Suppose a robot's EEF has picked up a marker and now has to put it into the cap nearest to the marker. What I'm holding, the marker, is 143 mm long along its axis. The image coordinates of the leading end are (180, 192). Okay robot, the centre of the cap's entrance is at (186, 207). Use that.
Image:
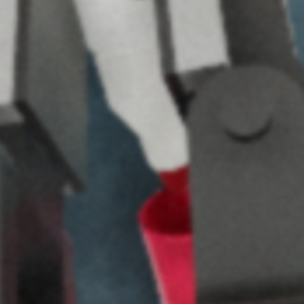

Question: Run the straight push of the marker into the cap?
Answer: Yes. It's lined up and straight, so slide it straight in.
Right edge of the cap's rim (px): (229, 194)
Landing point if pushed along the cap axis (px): (186, 215)
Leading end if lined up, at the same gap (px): (180, 185)
